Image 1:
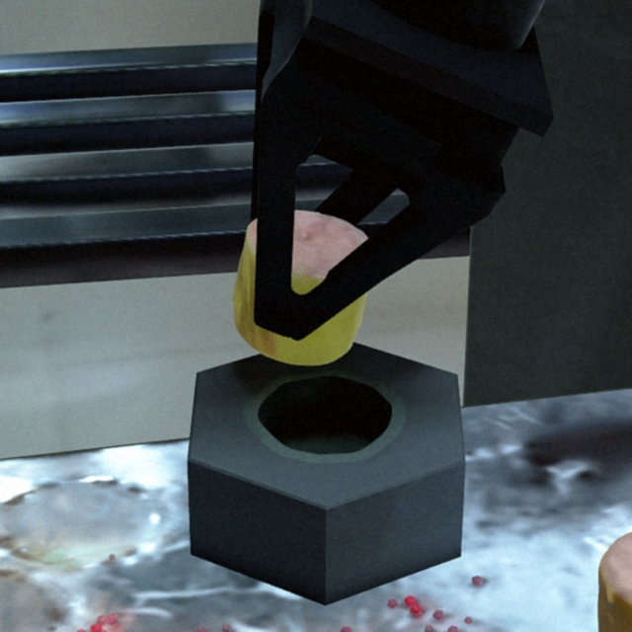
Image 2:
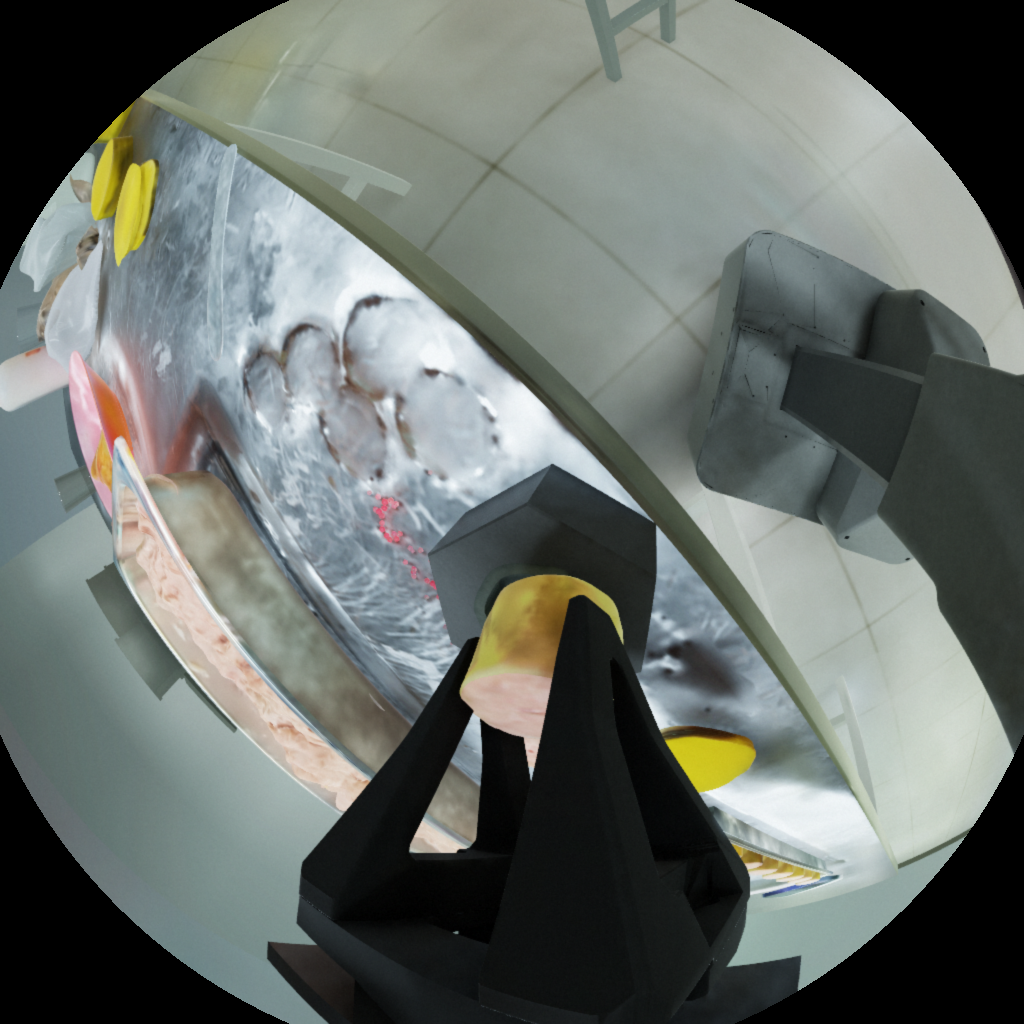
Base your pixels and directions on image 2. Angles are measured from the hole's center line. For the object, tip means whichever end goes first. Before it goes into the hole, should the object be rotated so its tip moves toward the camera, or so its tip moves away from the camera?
It should be rotated so its tip moves away from the camera.

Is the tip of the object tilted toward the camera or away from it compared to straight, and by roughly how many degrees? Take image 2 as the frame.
Toward the camera, 6°

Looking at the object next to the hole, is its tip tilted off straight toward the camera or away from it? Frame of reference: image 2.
Its tip is tilted off toward the camera.

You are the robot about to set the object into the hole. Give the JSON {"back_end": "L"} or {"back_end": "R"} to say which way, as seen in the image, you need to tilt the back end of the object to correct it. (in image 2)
{"back_end": "L"}

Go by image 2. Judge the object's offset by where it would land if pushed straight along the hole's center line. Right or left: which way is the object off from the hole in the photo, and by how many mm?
Right, 5.0 mm

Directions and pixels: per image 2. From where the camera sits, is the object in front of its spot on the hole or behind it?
in front

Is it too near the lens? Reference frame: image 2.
Yes

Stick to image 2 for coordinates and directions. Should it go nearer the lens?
No
